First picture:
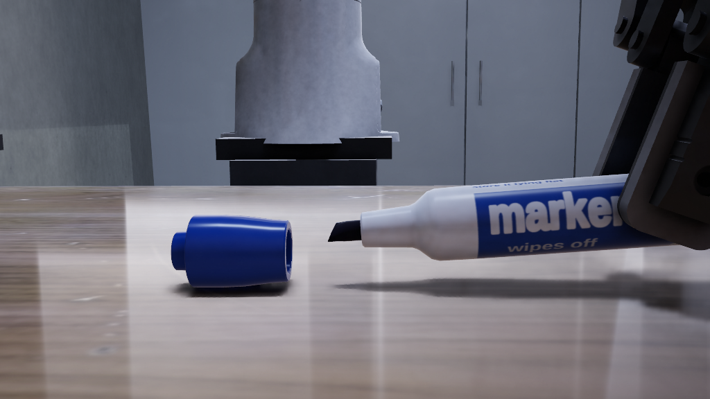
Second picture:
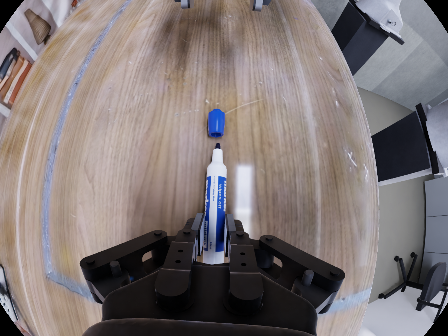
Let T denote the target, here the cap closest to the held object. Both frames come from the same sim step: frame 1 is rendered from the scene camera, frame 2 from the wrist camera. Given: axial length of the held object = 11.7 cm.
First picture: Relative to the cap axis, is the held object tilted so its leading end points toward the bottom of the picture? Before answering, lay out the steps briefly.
Leading end at (327, 235)
50 mm back along its center line: (529, 221)
If it were straight, that would be at (529, 235)
The difference has a component of 13.9 px toward the top of the picture
At about 4.06 px/mm, that's 13.9 / 4.06 = 3.4 mm
Its back end leans asin(3.4 / 50) = 4° that way, so its leading end points toward the bottom of the picture
=> yes
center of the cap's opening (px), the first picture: (288, 251)
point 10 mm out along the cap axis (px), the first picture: (329, 250)
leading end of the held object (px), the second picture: (217, 142)
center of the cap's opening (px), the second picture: (216, 134)
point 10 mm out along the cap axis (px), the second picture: (215, 143)
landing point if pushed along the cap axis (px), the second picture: (217, 133)
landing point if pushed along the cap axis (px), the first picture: (289, 235)
